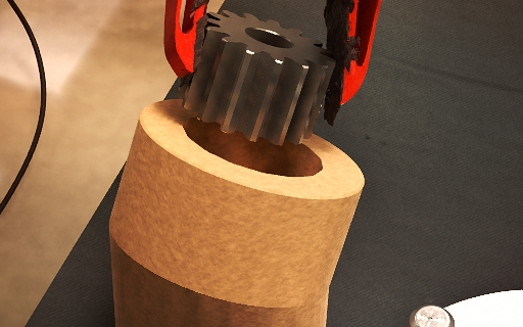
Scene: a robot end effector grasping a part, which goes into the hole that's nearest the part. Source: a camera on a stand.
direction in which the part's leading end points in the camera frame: [-0.30, 0.89, 0.34]
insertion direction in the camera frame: [-0.29, 0.90, 0.32]
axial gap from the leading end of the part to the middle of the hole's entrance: 0.61 cm
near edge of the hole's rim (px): (246, 168)
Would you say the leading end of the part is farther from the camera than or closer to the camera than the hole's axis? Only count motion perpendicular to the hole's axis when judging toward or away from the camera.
farther
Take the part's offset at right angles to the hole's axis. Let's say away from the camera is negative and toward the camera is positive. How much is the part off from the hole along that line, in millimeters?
-6.6 mm
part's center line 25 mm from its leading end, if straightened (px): (267, 38)
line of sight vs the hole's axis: 72°
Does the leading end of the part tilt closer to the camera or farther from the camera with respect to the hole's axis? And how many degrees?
farther, 1°
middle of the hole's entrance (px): (253, 145)
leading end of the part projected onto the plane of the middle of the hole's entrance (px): (238, 133)
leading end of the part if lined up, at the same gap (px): (259, 126)
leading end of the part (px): (244, 115)
